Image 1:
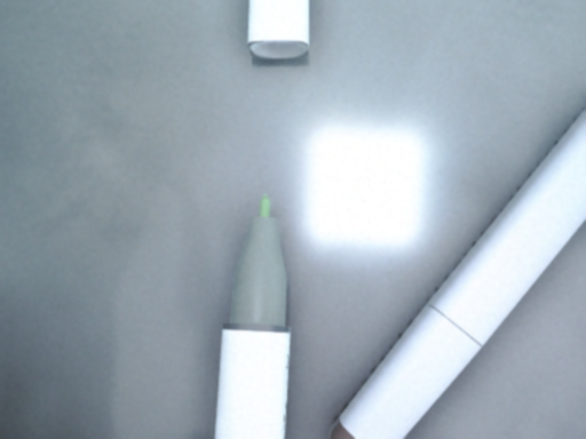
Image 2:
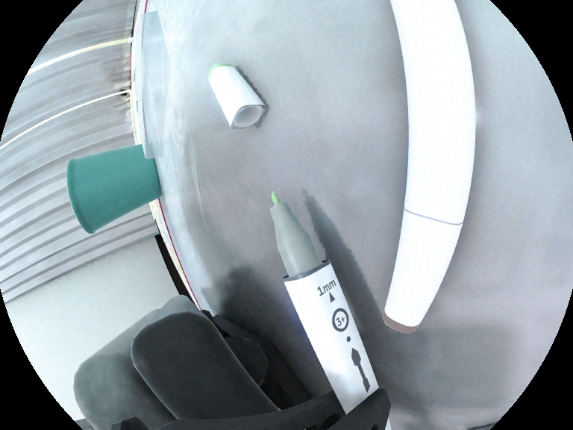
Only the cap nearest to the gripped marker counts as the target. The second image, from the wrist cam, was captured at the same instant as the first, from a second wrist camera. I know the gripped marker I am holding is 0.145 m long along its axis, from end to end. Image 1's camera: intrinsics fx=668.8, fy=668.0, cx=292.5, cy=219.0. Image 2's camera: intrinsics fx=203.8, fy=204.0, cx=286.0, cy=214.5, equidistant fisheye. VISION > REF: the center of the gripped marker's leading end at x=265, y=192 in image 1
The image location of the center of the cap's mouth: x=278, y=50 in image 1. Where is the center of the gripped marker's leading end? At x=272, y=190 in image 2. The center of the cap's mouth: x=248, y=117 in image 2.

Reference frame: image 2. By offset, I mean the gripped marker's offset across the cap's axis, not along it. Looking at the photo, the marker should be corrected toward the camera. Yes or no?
No

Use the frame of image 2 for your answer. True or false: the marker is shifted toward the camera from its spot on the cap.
True

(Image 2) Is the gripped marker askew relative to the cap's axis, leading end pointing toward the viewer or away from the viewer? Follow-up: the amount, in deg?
Away, 3°

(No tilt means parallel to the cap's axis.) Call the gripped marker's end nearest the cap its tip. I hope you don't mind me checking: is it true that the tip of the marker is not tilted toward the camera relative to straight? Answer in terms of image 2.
Yes

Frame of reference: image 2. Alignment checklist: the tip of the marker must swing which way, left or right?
left
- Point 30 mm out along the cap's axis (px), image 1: x=276, y=175
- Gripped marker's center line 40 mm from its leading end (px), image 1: x=254, y=373
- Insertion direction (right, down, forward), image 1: [0.01, -1.00, 0.06]
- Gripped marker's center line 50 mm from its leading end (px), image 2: x=327, y=320
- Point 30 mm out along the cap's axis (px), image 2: x=282, y=173
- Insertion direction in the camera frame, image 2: [-0.49, -0.86, 0.13]
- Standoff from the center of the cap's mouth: 34.7 mm
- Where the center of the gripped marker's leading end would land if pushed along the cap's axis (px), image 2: x=233, y=121
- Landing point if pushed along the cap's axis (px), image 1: x=268, y=41

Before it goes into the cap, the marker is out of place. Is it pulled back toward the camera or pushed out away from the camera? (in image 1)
Pulled back

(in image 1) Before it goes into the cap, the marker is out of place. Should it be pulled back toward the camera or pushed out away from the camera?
Pushed out

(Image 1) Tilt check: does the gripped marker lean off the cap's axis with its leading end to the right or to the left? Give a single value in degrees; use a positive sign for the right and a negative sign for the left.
2

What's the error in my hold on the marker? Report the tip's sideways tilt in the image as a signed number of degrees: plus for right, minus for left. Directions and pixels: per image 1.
2°
